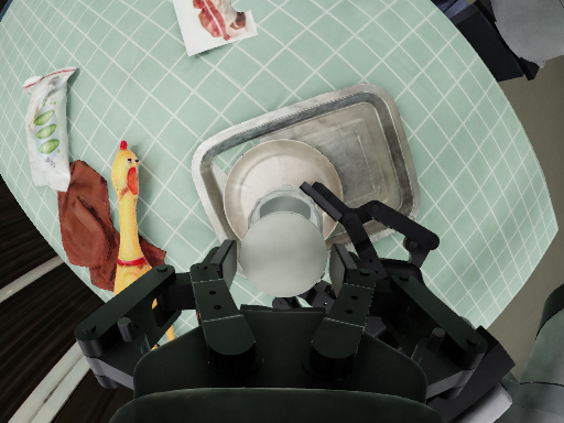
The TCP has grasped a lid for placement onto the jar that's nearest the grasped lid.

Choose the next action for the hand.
Swing the lid's back end 11 deg further from the camera, pivoting on its leading end. Move the lid 15 mm nearer to the camera. Then slide it straight on.

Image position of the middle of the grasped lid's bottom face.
(286, 254)

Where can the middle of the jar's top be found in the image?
(285, 227)

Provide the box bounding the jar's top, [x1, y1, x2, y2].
[250, 193, 320, 259]

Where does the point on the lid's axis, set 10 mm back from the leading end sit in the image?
(286, 257)

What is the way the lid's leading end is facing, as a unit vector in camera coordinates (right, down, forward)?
[0.01, -0.05, 1.00]

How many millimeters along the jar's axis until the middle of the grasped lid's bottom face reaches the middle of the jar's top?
7 mm

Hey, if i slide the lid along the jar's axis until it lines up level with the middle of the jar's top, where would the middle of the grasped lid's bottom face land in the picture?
(286, 249)

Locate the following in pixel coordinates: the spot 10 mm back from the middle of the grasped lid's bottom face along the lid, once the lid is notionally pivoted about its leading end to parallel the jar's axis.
(286, 260)
